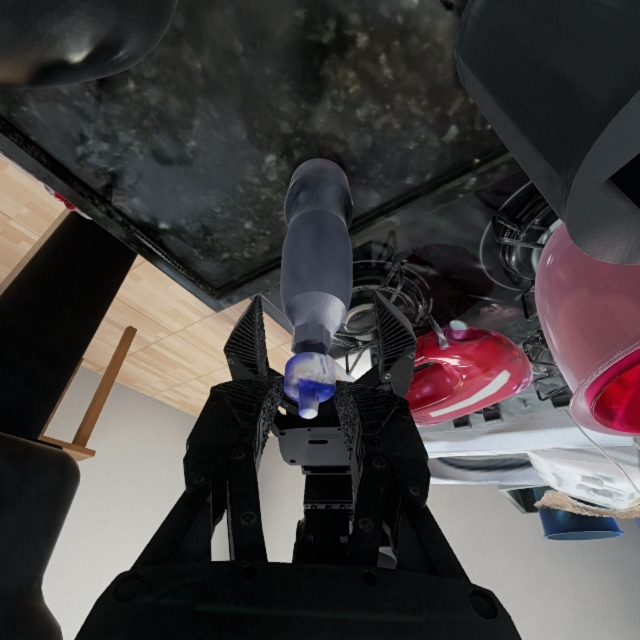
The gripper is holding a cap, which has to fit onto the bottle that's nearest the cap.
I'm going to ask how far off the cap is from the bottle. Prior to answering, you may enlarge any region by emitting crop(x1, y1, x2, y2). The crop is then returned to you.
crop(230, 310, 360, 440)
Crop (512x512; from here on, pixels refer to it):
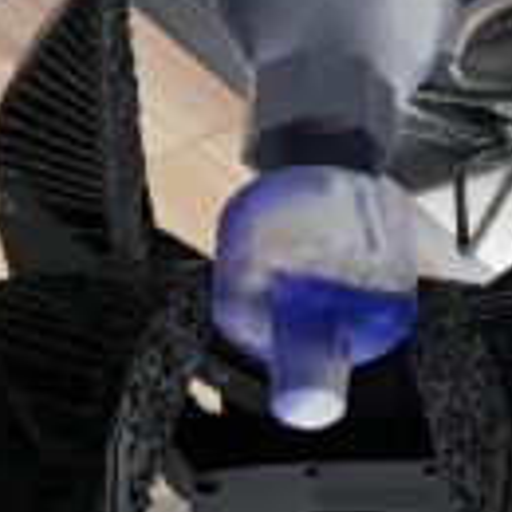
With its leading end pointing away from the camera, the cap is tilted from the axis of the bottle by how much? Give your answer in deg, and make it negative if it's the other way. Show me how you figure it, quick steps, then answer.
If it were straight, the cap would be seen about 59° from end-on
It's seen about 50° from end-on
Its tail end leans 59 - 50 = 9° towards the camera, so its leading end points away from the camera
Answer: 9
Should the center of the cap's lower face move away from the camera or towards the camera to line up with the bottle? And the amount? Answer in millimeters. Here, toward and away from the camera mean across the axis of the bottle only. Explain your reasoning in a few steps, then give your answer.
Leading end at (316, 230), bottle at (317, 156)
Gap along the axis ≈ 13.2 mm
Pushed straight on, it lands at (319, 158)
Its miss has a component of 1.8 px away from the camera
Scale that way ≈ 3.56 px/mm
Offset = 1.8 / 3.56 = 0.5 mm
Answer: towards, 0.5 mm
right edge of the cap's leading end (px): (415, 234)
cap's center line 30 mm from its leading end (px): (308, 402)
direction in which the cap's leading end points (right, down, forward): [0.02, -0.66, 0.75]
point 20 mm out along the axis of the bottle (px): (313, 269)
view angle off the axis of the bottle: 56°
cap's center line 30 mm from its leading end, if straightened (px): (309, 420)
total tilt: 9°
